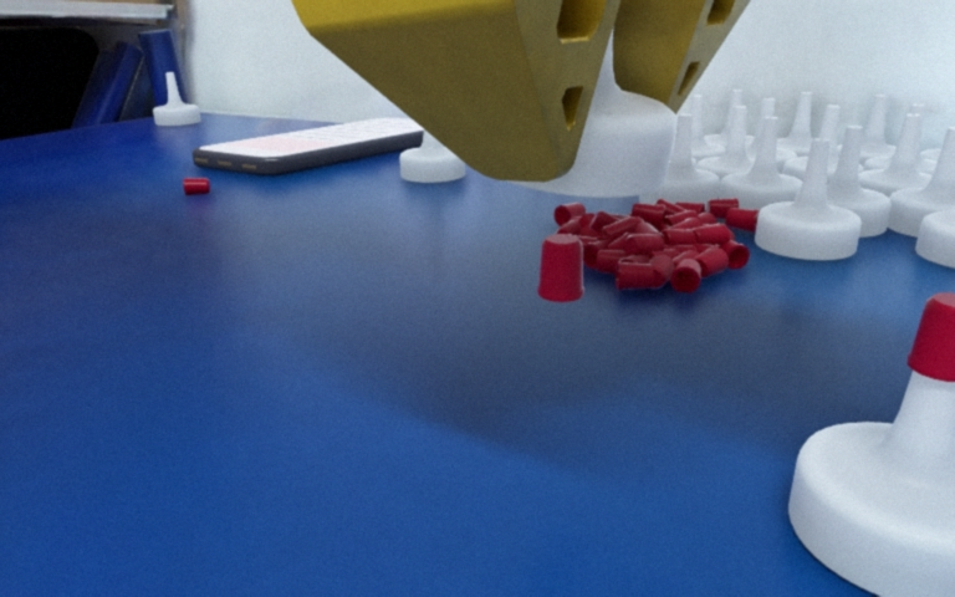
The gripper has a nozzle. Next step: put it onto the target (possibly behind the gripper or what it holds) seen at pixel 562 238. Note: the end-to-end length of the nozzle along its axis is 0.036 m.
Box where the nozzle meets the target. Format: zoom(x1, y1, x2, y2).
zoom(400, 40, 720, 360)
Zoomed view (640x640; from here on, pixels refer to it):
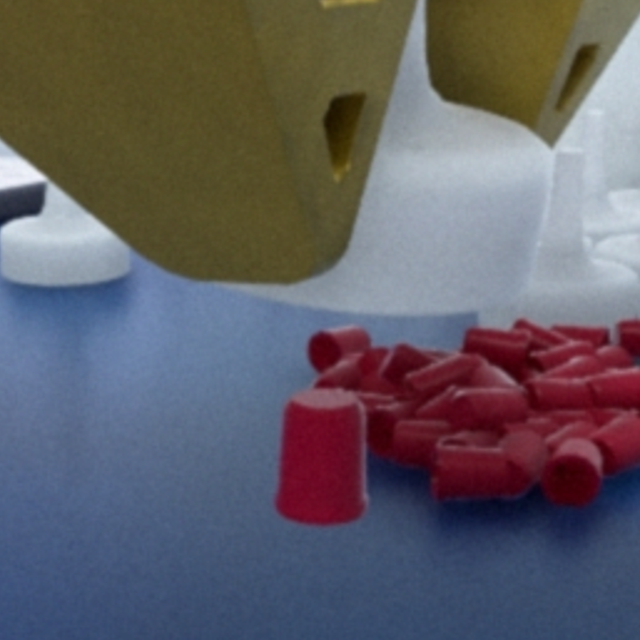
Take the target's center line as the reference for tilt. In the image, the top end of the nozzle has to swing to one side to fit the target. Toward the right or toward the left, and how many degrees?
Toward the left, 6°
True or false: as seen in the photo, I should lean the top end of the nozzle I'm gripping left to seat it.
True
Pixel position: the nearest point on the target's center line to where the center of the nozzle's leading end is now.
(327,257)
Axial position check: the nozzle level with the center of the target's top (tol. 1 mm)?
No
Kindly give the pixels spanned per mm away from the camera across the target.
3.4
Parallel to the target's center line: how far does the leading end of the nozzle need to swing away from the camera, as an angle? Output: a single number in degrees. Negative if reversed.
-4
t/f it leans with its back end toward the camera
true
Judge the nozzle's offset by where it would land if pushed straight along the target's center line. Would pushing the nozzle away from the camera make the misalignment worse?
Yes
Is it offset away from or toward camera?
Away
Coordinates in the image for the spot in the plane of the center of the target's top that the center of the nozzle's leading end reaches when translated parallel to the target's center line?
(337,394)
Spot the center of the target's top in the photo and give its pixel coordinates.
(323,398)
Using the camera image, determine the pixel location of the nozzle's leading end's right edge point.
(530,275)
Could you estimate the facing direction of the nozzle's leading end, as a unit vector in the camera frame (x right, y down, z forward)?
[-0.08, 0.89, 0.45]
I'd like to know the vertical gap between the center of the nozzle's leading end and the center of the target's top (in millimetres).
13
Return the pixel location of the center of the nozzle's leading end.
(341,254)
